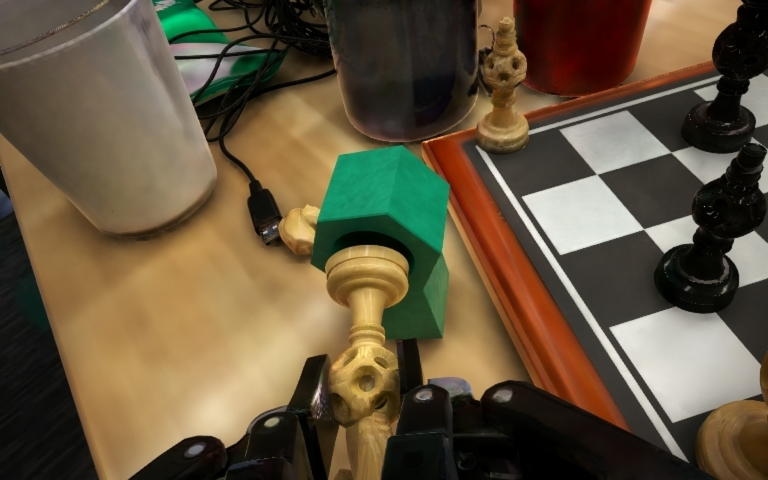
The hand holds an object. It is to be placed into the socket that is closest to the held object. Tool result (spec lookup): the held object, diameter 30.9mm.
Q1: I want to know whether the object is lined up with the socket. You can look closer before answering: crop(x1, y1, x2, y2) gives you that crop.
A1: crop(200, 130, 550, 480)
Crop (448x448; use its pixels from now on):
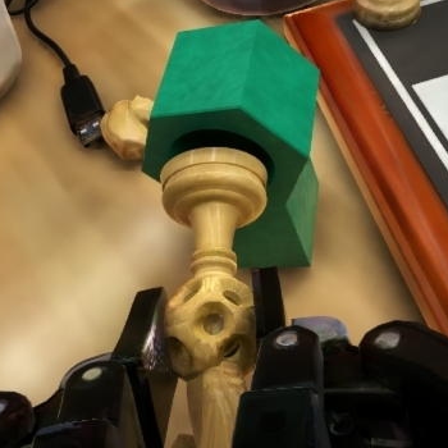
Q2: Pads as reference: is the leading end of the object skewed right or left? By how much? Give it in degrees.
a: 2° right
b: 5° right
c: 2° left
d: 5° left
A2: b
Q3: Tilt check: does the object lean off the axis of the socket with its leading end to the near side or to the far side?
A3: Near side
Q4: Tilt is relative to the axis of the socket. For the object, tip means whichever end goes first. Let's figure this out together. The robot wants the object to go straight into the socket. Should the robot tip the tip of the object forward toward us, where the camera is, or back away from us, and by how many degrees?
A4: Back away from us, 3 degrees.
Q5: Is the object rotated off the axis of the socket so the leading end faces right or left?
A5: Left
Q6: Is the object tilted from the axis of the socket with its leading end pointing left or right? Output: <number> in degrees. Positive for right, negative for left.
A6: -12
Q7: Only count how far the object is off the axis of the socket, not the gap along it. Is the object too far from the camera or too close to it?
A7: Too far from the camera, by 2.2 mm.
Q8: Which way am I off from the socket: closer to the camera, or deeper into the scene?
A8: Deeper into the scene.
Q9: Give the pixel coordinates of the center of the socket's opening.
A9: (221, 165)
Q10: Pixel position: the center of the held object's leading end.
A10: (213, 177)
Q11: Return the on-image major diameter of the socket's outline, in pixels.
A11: 108 px
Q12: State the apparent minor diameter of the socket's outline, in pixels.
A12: 66 px
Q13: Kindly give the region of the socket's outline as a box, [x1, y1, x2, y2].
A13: [168, 129, 275, 197]
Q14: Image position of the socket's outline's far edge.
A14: (214, 195)
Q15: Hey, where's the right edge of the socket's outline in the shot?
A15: (274, 177)
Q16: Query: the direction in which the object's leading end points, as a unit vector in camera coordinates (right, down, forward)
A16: [-0.03, -0.81, 0.58]
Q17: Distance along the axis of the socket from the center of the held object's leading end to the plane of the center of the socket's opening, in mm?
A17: 3.3 mm
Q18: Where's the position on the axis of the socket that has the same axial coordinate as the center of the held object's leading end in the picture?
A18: (219, 174)
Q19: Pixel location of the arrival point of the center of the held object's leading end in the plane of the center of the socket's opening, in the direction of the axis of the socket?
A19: (215, 168)
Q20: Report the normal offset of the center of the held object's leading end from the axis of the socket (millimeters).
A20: 2.5 mm
